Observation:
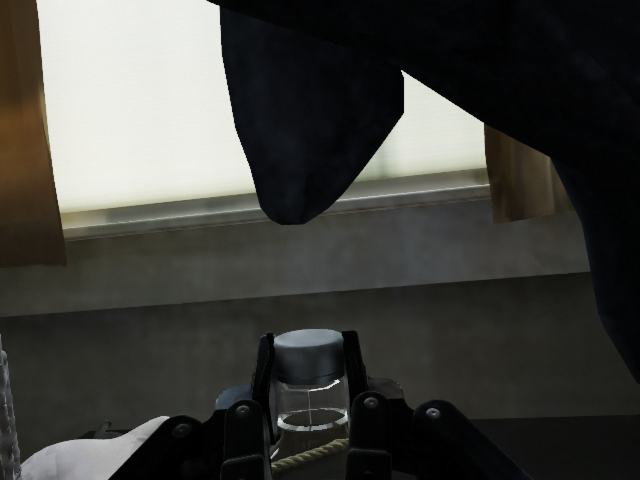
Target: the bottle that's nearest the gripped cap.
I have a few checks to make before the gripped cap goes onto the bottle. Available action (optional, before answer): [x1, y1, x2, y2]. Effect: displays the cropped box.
[250, 290, 380, 420]
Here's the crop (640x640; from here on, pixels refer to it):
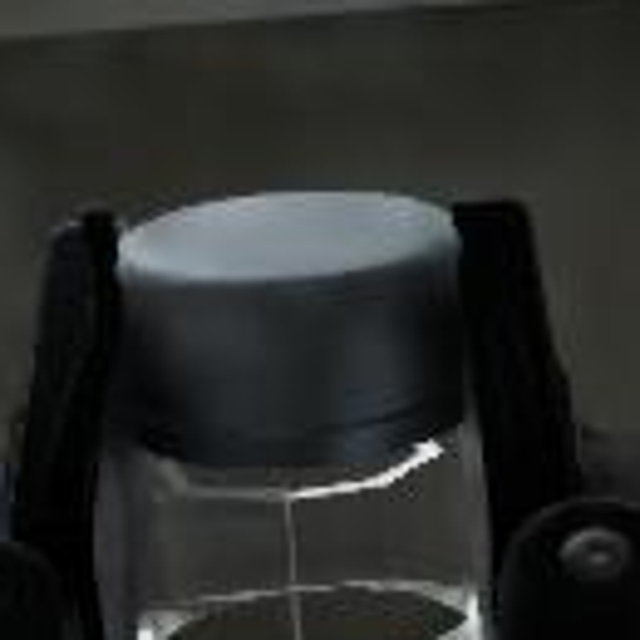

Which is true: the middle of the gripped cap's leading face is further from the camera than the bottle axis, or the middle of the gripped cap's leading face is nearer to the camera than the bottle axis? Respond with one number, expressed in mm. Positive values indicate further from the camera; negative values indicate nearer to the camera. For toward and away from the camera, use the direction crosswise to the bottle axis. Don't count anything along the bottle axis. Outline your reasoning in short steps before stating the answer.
Lower end at (298, 406), bottle at (298, 457)
Gap along the axis ≈ 5.0 mm
Pushed straight on, it lands at (303, 469)
Its miss has a component of 11.9 px nearer to the camera
Scale that way ≈ 3.46 px/mm
Offset = 11.9 / 3.46 = 3.4 mm
So: -3.4

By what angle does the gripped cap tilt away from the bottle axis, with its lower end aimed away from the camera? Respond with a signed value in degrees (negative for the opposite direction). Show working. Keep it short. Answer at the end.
If it were straight, the gripped cap would be seen about 76° from end-on
It's seen about 71° from end-on
Its top leans 76 - 71 = 5° nearer to the camera, so its lower end points further from the camera
So: +5

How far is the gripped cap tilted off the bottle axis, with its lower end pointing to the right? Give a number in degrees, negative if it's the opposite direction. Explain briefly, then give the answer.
Lower end at (298, 406)
10 mm back along its center line: (290, 282)
If it were straight, that would be at (288, 280)
The difference has a component of 2.4 px to the right
At about 12.62 px/mm, that's 2.4 / 12.62 = 0.2 mm
Its top leans asin(0.2 / 10) = 1° that way, so its lower end points to the left
So: -1
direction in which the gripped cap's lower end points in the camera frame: [0.06, 1.00, 0.07]
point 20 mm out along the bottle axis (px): (278, 210)
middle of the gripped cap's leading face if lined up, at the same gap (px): (293, 395)
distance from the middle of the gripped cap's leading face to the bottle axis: 3.5 mm
